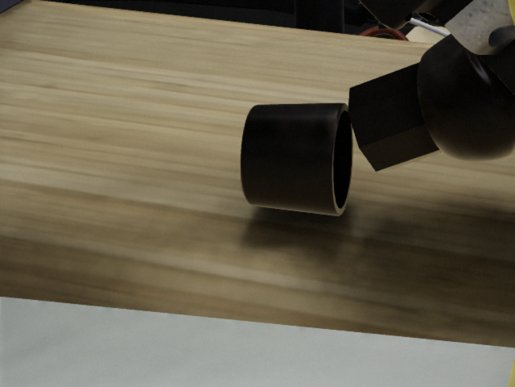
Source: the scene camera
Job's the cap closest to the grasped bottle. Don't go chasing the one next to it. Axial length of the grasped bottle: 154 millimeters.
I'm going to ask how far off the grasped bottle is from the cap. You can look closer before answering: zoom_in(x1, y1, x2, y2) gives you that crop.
zoom_in(265, 0, 515, 250)
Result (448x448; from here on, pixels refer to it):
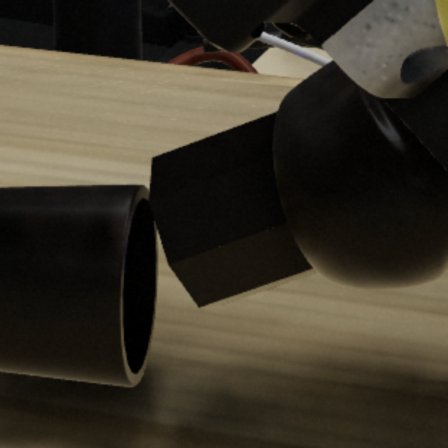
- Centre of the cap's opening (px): (139, 286)
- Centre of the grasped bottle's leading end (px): (187, 232)
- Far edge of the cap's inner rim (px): (155, 286)
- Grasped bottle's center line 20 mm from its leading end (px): (303, 190)
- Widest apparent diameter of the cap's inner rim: 177 px
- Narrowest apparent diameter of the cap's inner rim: 33 px
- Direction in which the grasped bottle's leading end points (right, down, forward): [-0.86, 0.30, 0.41]
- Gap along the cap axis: 7.0 mm
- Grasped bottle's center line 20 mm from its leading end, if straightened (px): (315, 238)
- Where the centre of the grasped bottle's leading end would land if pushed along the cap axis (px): (142, 230)

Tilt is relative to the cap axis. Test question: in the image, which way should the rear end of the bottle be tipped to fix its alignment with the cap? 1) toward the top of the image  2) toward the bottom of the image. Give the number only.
2

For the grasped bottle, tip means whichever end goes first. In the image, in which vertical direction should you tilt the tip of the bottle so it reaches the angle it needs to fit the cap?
Up

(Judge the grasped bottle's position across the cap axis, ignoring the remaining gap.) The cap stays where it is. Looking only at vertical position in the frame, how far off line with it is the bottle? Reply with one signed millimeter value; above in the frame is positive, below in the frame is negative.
+8.7 mm

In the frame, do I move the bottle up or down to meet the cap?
down

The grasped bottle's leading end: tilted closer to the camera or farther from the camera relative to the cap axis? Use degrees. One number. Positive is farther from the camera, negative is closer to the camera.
12.0

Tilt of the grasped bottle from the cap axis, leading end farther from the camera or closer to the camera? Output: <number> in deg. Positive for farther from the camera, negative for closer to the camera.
12.0
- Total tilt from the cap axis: 23.8°
